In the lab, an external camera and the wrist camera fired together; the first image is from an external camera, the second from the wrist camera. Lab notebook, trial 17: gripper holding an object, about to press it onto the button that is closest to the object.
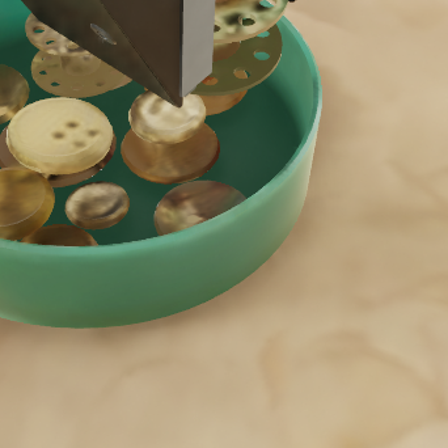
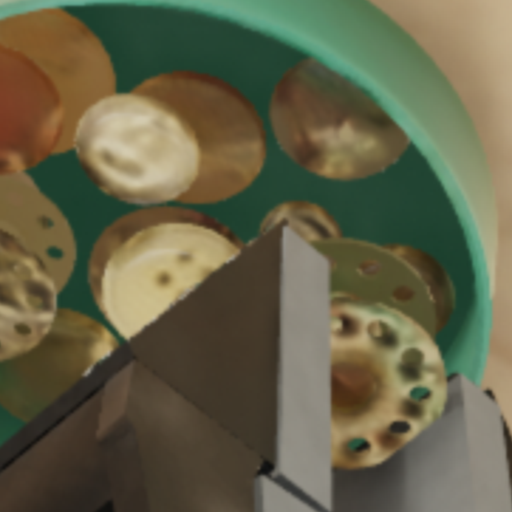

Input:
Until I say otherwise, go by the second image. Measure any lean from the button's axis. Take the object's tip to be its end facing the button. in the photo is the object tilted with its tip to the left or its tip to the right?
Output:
left

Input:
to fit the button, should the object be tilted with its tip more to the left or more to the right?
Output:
right

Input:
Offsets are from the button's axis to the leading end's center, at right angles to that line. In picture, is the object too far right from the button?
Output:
Yes
